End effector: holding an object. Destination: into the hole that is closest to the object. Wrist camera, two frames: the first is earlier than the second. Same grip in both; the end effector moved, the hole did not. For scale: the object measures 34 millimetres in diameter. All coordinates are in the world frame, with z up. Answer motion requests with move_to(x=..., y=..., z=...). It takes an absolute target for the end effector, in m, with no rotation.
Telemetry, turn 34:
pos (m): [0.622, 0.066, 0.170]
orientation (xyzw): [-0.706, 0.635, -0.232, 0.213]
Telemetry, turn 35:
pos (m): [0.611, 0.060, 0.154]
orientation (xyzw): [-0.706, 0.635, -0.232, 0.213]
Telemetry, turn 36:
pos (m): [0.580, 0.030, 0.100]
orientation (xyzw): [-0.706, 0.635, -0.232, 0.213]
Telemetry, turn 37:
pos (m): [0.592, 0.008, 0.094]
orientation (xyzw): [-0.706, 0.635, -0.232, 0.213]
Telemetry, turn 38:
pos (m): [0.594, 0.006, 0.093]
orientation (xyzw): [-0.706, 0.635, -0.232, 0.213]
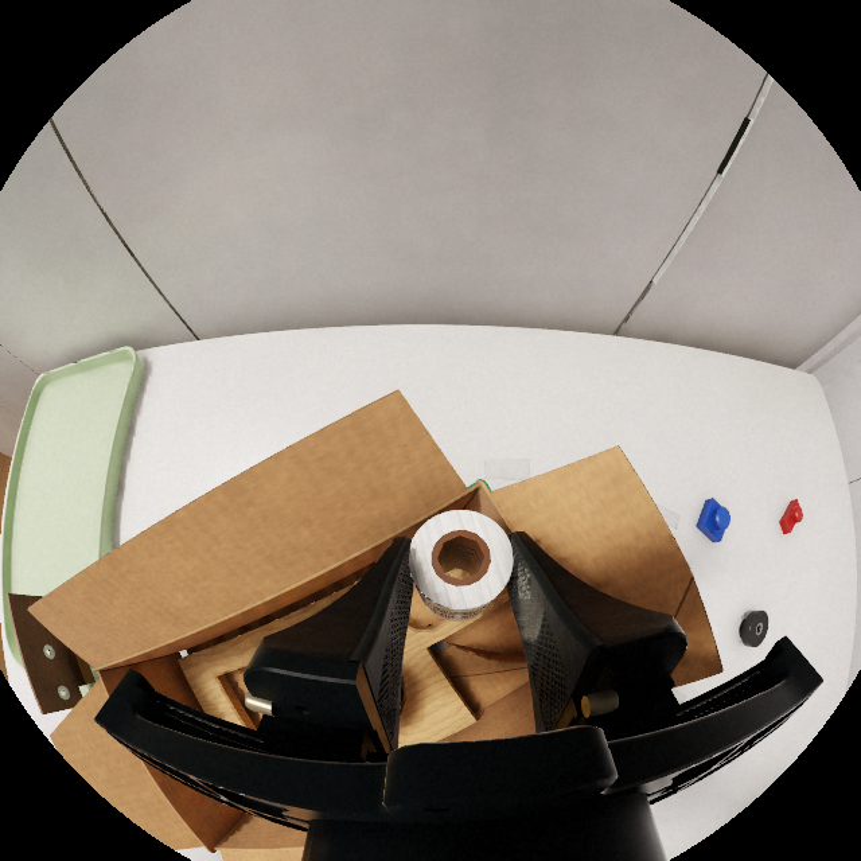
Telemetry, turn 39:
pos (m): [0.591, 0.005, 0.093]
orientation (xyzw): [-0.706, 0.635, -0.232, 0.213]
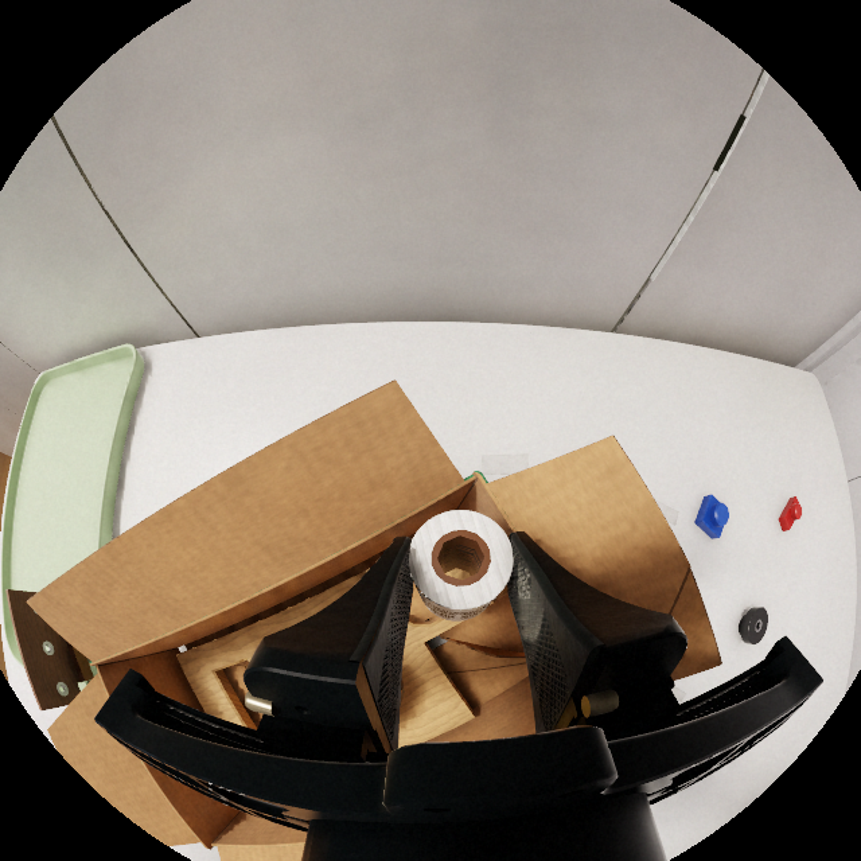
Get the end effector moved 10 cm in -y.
move_to(x=0.591, y=-0.095, z=0.093)
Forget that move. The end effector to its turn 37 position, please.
move_to(x=0.592, y=0.008, z=0.094)
